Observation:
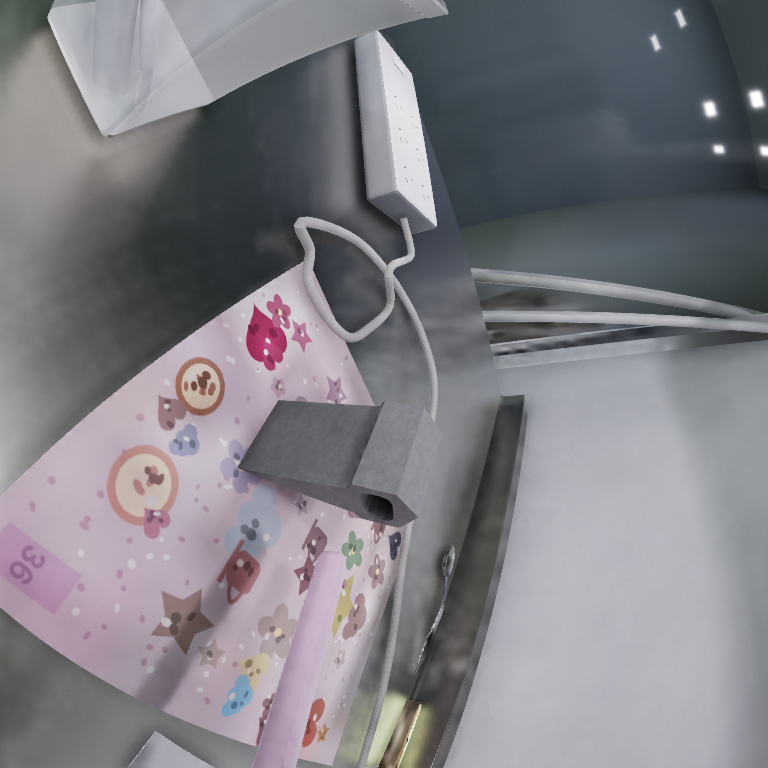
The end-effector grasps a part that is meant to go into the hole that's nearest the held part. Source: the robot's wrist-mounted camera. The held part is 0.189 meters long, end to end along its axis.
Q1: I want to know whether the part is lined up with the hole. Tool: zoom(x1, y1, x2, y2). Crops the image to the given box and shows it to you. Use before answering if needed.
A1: zoom(190, 410, 460, 680)
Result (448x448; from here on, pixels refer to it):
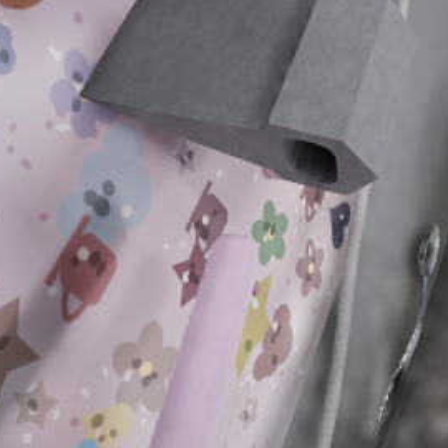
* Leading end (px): (238, 250)
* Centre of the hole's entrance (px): (309, 162)
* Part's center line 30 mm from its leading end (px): (199, 381)
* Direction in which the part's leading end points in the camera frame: [0.14, -0.46, 0.88]
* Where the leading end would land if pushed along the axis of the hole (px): (276, 151)
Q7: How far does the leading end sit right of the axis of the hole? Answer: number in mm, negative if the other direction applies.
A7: -7.4
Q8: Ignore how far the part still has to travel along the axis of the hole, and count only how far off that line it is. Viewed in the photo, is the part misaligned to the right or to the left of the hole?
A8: Left
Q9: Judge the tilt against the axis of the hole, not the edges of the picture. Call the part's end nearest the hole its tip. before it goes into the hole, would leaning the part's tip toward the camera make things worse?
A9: no
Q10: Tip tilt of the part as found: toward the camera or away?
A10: As found, the tip is tilted 19° away from the camera.
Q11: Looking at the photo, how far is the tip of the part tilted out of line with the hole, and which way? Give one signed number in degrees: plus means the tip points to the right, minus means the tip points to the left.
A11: -4°
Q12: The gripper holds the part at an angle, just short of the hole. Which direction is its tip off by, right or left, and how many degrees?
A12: Left, 4 degrees
